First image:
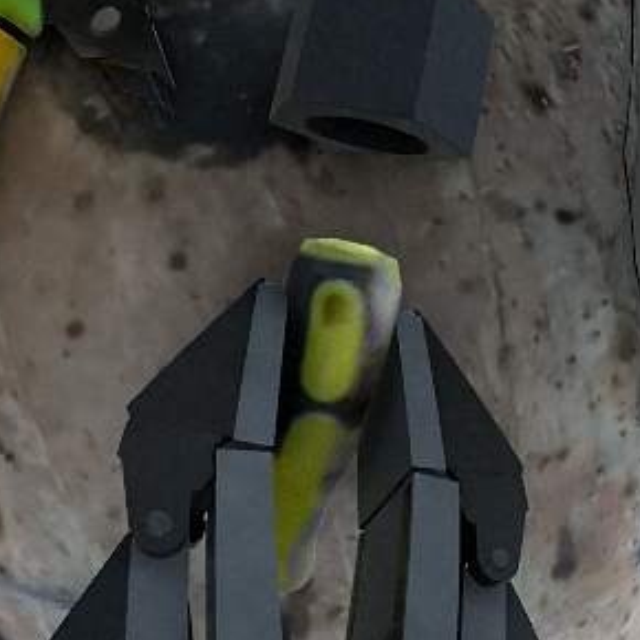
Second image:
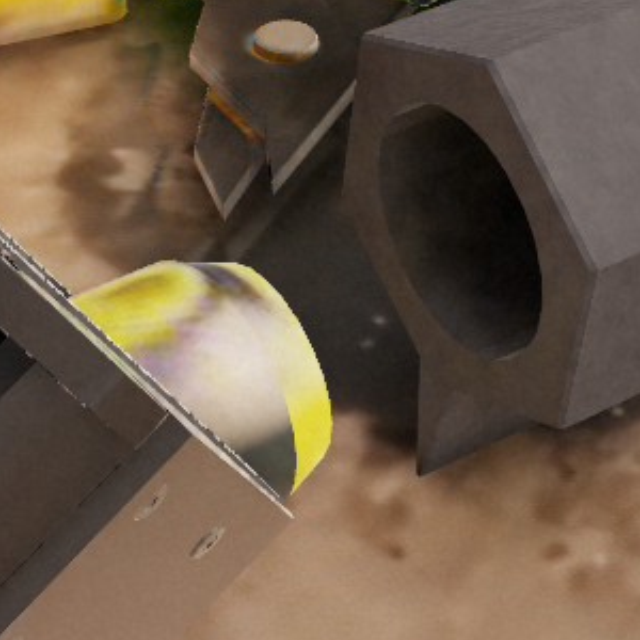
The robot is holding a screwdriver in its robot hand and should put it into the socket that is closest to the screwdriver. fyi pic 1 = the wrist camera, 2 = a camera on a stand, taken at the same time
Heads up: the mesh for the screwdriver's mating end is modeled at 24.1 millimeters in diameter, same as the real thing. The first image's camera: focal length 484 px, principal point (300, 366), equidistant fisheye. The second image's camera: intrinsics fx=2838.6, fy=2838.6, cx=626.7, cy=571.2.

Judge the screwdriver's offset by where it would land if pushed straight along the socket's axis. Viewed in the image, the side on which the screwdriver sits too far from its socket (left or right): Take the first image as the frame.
Right
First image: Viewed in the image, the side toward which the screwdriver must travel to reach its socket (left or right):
Left
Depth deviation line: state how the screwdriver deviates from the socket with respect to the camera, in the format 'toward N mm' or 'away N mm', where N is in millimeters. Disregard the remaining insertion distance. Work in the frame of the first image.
away 3.9 mm
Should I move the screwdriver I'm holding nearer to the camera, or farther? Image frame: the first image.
I should move it nearer.
